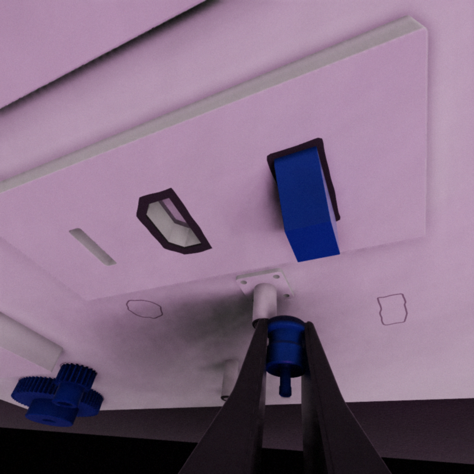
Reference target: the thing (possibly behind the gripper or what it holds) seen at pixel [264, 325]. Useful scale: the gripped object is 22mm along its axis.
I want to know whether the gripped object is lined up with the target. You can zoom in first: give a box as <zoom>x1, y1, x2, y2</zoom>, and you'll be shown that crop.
<zoom>240, 290, 360, 410</zoom>
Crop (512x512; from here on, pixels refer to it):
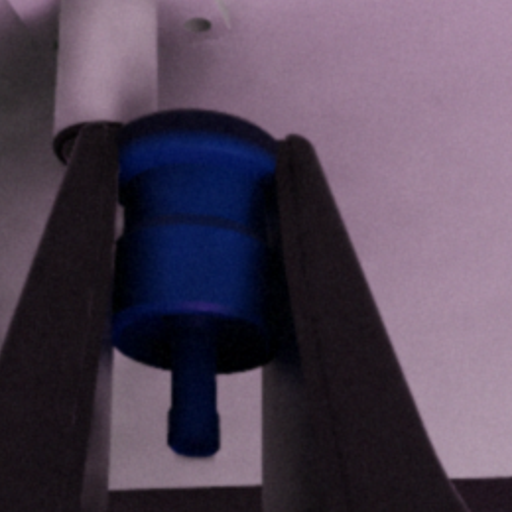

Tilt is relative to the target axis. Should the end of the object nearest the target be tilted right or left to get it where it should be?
left

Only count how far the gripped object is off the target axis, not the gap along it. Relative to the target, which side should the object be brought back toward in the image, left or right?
Left

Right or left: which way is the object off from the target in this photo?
It's off to the right.

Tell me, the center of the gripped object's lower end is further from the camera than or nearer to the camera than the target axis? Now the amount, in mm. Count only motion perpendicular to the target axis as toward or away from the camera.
nearer, 1.9 mm

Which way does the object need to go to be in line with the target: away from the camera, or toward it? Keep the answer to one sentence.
It needs to go away from the camera.
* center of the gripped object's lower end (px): [194, 151]
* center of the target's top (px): [105, 153]
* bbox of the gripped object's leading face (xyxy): [106, 105, 284, 192]
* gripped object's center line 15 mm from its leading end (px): [193, 348]
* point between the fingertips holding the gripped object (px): [201, 186]
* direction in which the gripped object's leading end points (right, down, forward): [0.11, -0.72, 0.68]
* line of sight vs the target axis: 62°
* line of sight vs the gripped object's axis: 62°
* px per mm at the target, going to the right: 12.6

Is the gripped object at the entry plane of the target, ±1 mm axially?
yes
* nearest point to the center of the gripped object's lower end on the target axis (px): [105, 159]
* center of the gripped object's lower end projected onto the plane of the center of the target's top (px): [194, 145]
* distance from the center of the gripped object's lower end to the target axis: 7.2 mm
